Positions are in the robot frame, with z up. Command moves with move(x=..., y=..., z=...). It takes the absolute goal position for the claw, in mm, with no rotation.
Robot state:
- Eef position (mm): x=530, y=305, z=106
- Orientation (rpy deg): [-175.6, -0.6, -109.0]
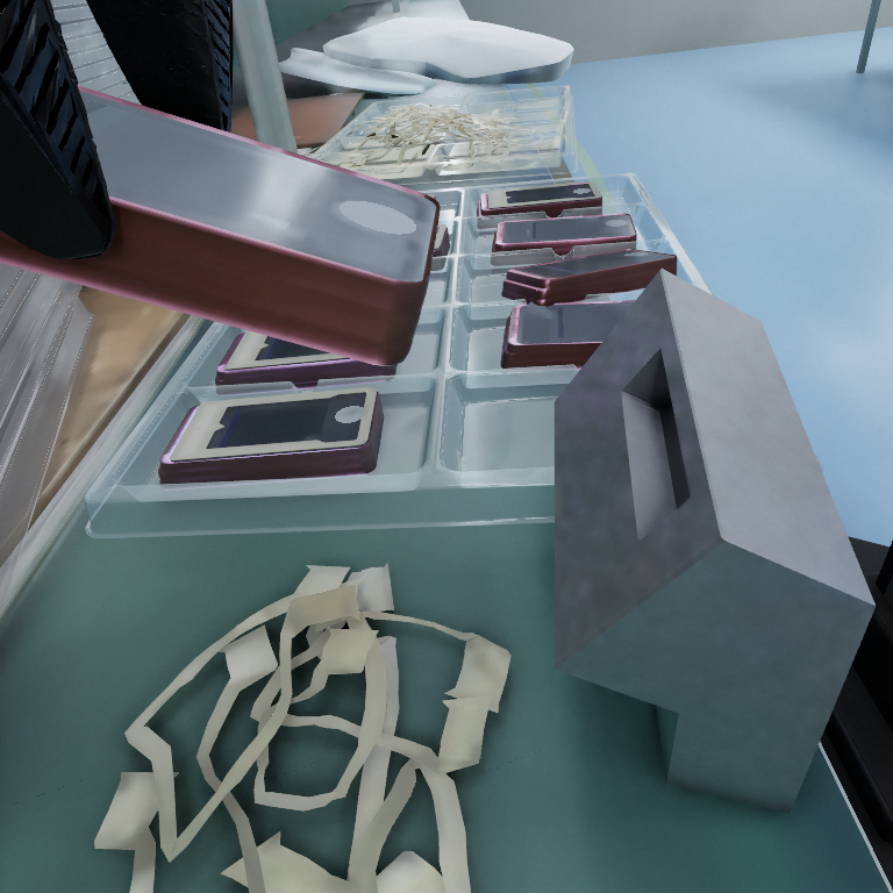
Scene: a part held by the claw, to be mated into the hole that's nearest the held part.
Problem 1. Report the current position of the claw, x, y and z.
x=530, y=305, z=106
